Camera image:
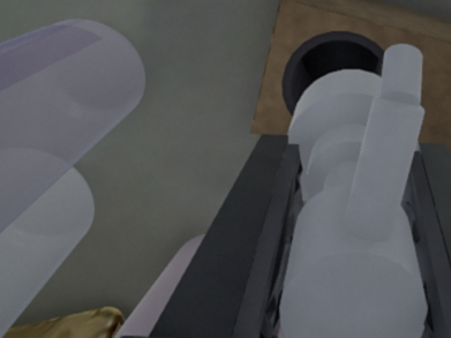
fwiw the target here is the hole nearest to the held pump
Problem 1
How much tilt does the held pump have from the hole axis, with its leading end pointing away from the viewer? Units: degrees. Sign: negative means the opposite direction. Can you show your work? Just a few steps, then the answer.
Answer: If it were straight, the held pump would be seen about 27° from end-on
It's seen about 21° from end-on
Its rear end leans 27 - 21 = 6° toward the viewer, so its leading end points away from the viewer
=> 6
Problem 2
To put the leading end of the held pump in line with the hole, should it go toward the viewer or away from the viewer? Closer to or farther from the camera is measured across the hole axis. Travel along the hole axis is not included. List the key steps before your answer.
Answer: Leading end at [351, 124], hole at [339, 87]
Gap along the axis ≈ 26.1 mm
Pushed straight in, it lands at [349, 80]
Its miss has a component of 7.1 px toward the viewer
Scale that way ≈ 3.39 px/mm
Offset = 7.1 / 3.39 = 2.1 mm
=> Away
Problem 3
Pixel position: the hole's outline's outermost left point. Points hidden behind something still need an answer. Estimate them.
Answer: [289, 87]
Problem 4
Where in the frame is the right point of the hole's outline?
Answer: [388, 87]
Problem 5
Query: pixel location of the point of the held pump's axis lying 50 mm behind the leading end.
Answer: [359, 298]
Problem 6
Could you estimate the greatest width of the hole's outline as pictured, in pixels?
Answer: 98 px
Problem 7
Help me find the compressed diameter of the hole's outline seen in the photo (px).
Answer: 91 px
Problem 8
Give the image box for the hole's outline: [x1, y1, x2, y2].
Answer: [290, 40, 388, 131]
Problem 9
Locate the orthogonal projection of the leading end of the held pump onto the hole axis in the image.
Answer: [338, 132]
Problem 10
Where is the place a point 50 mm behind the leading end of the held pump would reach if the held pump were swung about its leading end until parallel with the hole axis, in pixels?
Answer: [357, 335]
